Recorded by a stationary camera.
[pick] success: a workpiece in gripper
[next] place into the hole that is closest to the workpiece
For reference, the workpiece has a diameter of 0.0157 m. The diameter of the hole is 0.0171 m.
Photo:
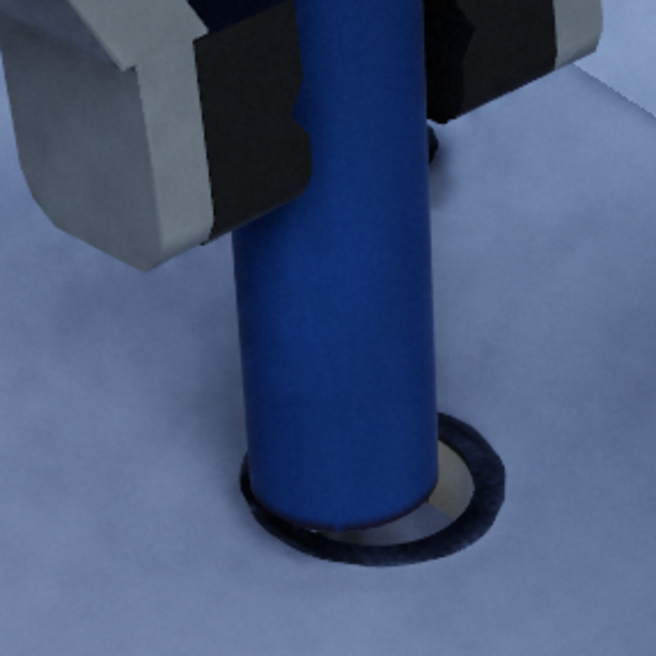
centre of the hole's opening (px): (372, 480)
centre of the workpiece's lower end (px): (344, 479)
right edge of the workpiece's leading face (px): (439, 477)
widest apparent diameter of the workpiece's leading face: 188 px
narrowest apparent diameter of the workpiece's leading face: 110 px
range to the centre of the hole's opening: 32.1 cm
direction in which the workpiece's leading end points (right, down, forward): [0.05, 0.74, 0.67]
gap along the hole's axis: 3.5 mm
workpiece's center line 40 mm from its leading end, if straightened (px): (356, 64)
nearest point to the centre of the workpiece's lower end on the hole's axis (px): (373, 446)
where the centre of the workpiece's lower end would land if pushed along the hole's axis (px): (343, 513)
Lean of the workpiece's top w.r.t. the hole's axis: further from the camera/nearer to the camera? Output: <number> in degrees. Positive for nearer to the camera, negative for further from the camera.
-3
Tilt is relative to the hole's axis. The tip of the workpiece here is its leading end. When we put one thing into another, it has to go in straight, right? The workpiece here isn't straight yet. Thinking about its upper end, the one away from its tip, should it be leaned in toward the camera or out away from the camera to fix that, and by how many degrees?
In toward the camera, 3 degrees.
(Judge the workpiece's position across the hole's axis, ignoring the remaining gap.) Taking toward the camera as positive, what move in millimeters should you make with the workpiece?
-4.5 mm
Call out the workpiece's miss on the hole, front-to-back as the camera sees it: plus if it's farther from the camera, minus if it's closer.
-4.5 mm
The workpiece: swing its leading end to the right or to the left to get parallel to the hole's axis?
left
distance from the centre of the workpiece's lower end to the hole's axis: 5.0 mm
